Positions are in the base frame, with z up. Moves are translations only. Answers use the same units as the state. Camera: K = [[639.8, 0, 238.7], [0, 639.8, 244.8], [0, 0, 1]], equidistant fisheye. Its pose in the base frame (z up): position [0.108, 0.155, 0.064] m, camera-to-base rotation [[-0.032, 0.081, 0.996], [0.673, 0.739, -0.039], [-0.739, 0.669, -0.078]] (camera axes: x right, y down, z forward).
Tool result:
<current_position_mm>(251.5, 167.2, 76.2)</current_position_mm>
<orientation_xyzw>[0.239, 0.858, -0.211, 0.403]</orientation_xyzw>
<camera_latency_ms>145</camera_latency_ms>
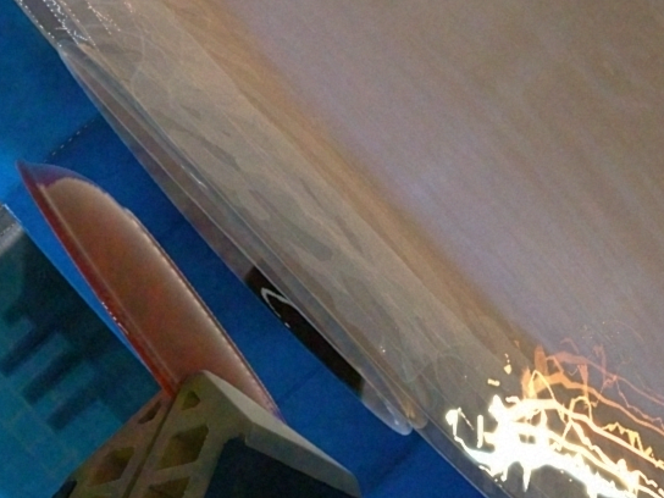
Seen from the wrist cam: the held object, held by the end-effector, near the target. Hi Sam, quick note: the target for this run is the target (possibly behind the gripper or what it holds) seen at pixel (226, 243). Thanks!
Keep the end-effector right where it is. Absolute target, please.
(251.5, 167.2, 76.2)
